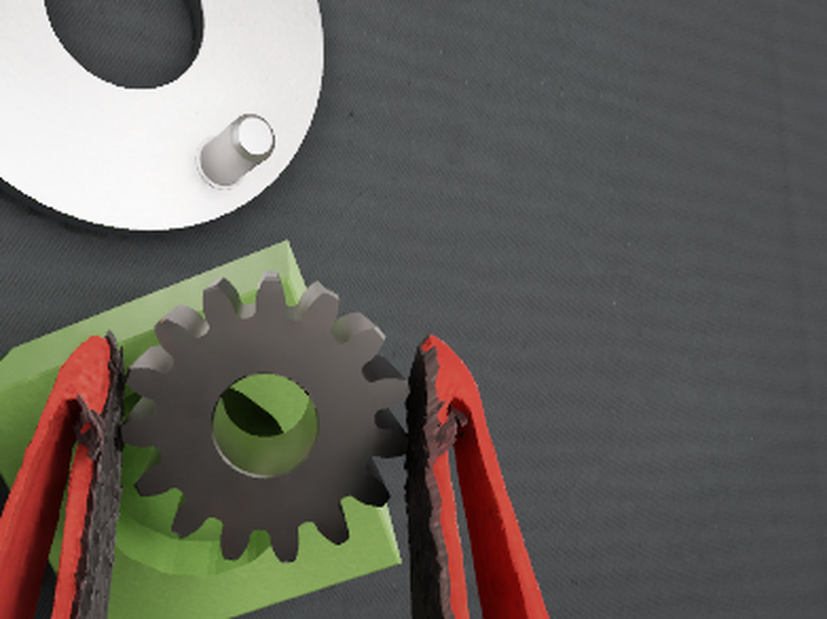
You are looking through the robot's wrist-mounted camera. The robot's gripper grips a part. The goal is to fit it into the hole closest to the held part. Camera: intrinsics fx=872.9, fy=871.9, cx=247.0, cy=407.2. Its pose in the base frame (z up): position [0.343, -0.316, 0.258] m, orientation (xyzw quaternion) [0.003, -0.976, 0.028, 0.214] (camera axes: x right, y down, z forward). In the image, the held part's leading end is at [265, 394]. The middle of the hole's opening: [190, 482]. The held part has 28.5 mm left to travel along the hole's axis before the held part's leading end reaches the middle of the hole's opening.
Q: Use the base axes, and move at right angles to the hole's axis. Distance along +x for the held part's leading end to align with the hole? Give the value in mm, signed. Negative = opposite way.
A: 9.5

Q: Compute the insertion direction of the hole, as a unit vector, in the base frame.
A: [-0.41, -0.41, -0.81]

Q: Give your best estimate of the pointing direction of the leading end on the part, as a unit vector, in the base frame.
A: [-0.43, -0.25, -0.87]

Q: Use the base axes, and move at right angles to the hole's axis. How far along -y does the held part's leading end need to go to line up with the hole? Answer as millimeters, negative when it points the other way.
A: -28.0

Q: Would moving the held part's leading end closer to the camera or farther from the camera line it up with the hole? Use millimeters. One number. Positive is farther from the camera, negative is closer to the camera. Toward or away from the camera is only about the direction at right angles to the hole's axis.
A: 33.2

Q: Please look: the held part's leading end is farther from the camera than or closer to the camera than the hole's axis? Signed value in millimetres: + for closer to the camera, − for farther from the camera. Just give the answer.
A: 33.2

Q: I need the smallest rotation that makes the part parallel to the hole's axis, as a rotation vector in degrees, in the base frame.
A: [-9, 1, 4]

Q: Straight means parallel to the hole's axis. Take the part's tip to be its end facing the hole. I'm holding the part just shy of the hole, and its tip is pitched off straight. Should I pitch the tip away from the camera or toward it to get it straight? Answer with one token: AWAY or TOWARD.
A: TOWARD

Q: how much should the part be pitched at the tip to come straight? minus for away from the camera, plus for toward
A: +10°
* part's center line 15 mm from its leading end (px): [265, 411]
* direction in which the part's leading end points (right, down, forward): [0.02, -0.19, 0.98]
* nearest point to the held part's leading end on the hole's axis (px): [175, 550]
